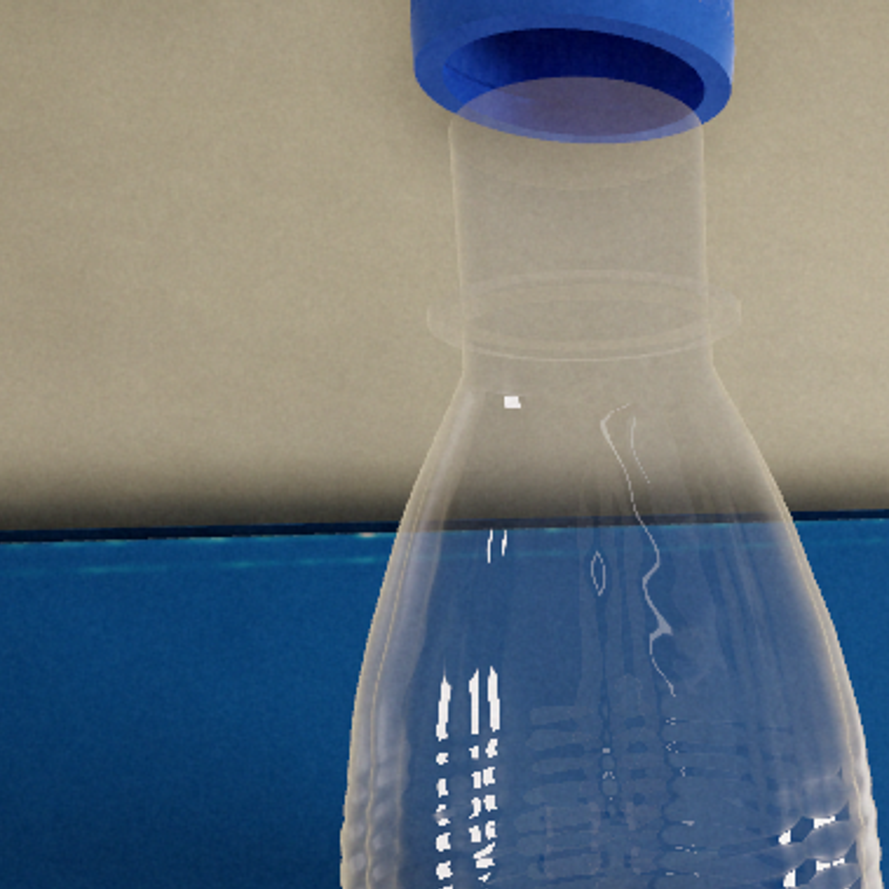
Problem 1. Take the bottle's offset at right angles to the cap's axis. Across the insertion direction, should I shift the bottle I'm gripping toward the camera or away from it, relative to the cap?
I should shift it away from the camera.
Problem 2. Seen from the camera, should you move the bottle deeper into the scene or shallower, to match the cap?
Deeper
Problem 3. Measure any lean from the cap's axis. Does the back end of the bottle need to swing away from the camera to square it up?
Yes
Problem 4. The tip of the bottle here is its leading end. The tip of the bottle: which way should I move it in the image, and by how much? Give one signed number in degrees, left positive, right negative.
-3°
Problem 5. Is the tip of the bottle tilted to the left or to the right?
The tip is tilted to the left.
